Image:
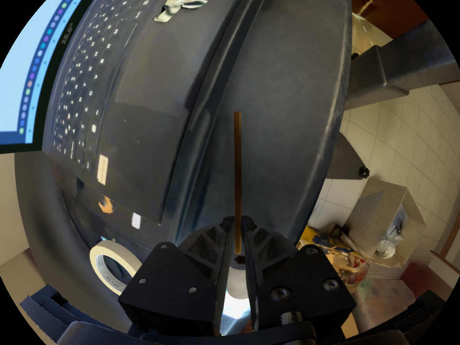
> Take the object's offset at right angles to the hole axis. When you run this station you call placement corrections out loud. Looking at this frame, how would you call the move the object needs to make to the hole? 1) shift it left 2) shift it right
2
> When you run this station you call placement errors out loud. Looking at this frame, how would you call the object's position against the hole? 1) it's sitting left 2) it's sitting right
1
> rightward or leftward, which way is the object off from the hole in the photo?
leftward
